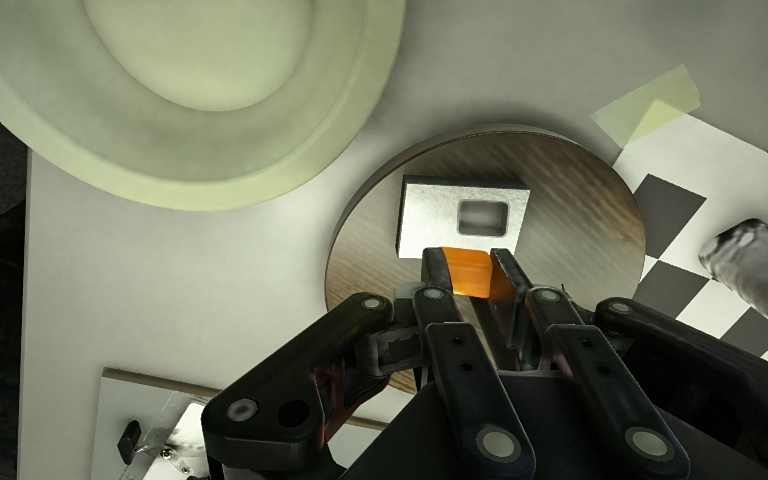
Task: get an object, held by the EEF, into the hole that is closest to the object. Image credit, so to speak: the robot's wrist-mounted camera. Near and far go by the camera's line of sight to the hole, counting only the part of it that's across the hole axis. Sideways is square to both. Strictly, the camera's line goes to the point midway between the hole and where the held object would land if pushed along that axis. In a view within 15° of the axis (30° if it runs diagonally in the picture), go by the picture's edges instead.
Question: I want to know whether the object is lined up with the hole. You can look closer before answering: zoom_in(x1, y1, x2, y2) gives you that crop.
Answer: zoom_in(330, 120, 520, 310)
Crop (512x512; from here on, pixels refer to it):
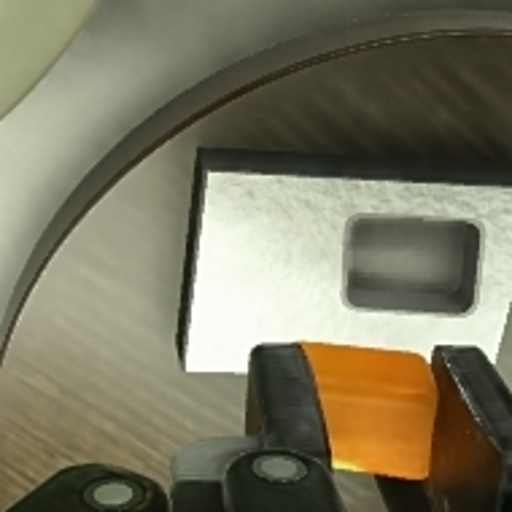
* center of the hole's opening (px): (412,266)
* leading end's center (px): (354,385)
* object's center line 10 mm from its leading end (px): (358,425)
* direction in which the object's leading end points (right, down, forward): [0.09, -0.52, 0.85]
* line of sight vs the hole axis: 31°
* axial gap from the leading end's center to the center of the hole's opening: 27.6 mm
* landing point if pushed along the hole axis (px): (318,300)
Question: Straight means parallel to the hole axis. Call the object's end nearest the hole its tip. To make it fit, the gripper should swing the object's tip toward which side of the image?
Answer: Left
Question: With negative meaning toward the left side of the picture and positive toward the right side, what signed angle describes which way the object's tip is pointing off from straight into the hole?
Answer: +9°
